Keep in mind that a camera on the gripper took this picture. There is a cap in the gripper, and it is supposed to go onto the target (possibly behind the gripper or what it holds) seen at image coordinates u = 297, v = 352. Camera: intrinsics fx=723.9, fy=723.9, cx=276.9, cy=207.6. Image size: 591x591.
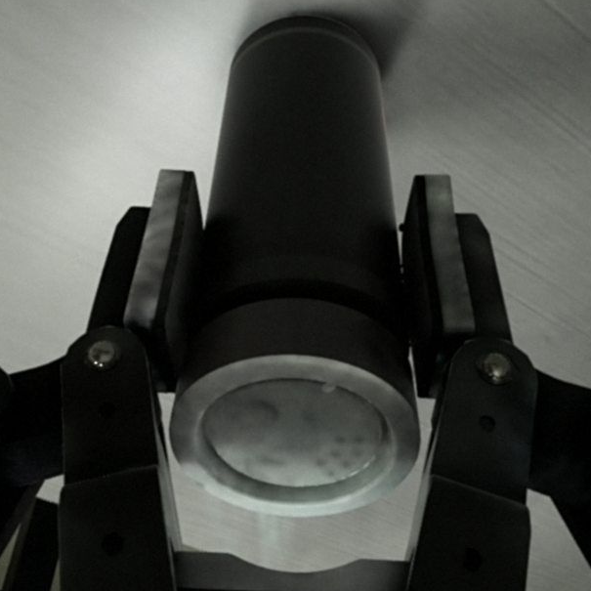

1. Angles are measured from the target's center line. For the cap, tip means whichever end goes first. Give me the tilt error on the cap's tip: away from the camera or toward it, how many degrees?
Away from the camera, 7°
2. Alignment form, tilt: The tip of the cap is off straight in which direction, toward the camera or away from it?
The tip is off straight by 7° away from the camera.
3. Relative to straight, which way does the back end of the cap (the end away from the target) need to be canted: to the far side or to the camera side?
Far side
